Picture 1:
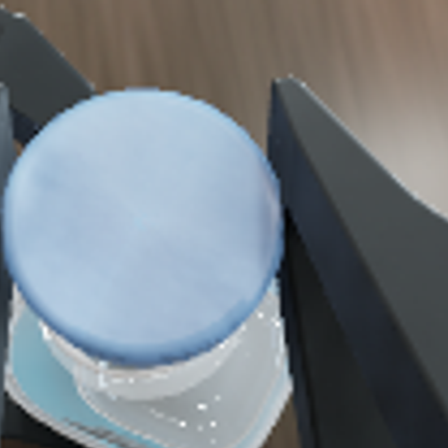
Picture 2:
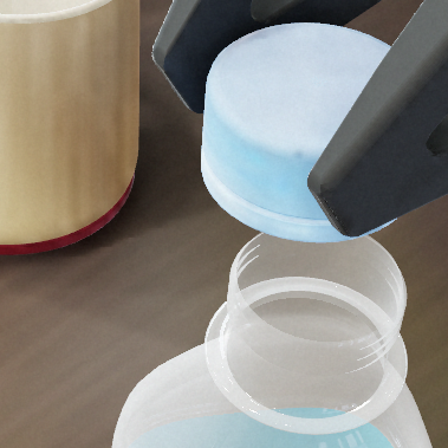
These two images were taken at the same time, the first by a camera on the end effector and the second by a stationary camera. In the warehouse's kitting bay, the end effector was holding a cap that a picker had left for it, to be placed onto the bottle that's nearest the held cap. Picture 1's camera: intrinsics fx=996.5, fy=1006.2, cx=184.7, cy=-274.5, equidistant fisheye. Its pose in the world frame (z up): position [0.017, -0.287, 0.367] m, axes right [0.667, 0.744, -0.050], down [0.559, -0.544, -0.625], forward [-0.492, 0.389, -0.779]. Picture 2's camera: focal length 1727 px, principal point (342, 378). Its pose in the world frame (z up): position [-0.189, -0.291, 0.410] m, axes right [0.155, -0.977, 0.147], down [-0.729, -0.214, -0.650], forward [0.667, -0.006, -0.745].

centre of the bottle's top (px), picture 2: (320, 281)
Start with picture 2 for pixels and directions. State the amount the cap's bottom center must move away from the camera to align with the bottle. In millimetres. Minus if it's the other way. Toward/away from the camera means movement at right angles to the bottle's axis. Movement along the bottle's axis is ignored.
-0.8
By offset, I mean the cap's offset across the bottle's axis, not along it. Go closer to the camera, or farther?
Closer.
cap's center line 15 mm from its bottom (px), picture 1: (142, 220)
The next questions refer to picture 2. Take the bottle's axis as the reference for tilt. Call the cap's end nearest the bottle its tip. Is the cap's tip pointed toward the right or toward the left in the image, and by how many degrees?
Toward the right, 2.9°
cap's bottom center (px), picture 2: (308, 172)
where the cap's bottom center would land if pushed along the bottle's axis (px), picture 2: (291, 271)
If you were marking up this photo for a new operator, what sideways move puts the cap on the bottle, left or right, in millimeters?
Right, 4.6 mm
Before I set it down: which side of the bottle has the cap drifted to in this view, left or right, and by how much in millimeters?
Left, 4.6 millimeters
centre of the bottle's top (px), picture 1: (129, 284)
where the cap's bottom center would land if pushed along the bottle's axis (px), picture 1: (157, 266)
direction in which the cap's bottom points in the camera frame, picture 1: [-0.02, 0.63, 0.78]
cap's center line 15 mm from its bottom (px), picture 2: (318, 86)
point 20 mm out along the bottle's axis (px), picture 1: (112, 264)
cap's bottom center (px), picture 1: (144, 243)
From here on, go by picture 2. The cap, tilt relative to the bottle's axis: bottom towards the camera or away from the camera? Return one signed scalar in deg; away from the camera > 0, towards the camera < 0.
-2.7
